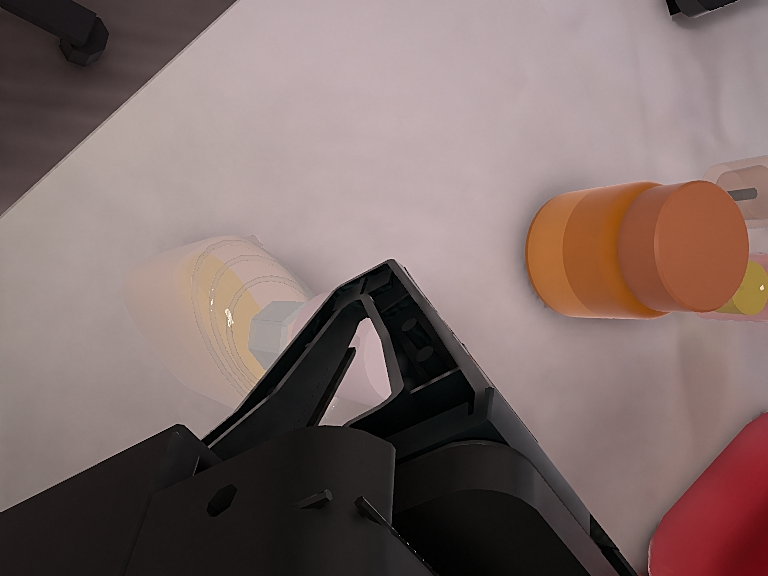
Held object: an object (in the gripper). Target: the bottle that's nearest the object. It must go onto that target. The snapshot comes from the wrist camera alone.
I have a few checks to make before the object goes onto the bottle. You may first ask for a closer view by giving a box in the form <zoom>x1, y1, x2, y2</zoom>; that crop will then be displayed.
<zoom>250, 280, 410, 440</zoom>
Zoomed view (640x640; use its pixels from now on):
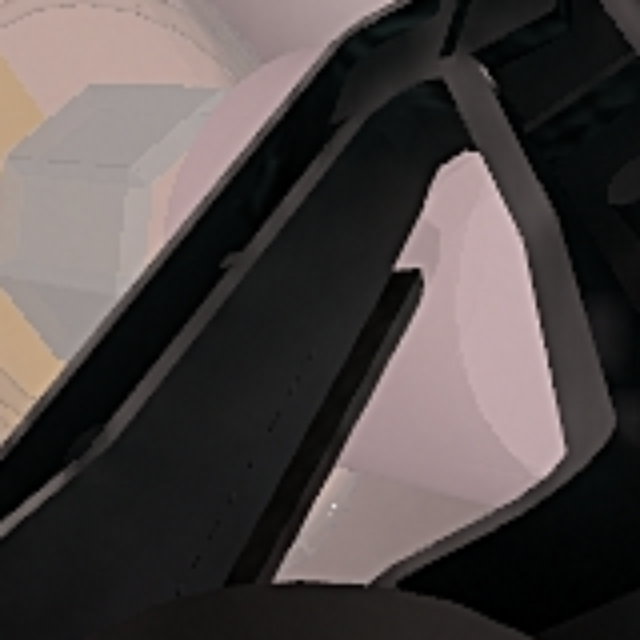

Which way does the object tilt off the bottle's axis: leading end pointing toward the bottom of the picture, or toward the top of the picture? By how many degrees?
0 degrees

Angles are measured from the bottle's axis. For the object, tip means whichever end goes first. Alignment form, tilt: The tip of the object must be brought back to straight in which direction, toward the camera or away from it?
The tip must be brought back 10° away from the camera.

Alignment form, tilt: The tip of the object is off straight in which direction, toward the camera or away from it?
The tip is off straight by 10° toward the camera.

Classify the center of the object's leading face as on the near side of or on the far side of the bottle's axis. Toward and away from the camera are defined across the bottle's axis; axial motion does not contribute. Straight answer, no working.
far side
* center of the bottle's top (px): (264, 244)
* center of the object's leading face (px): (341, 250)
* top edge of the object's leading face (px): (369, 43)
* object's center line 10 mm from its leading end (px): (458, 266)
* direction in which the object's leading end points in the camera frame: [-0.61, -0.02, 0.80]
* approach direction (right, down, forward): [-0.46, 0.01, 0.89]
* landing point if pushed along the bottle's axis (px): (308, 246)
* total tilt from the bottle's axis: 10 degrees
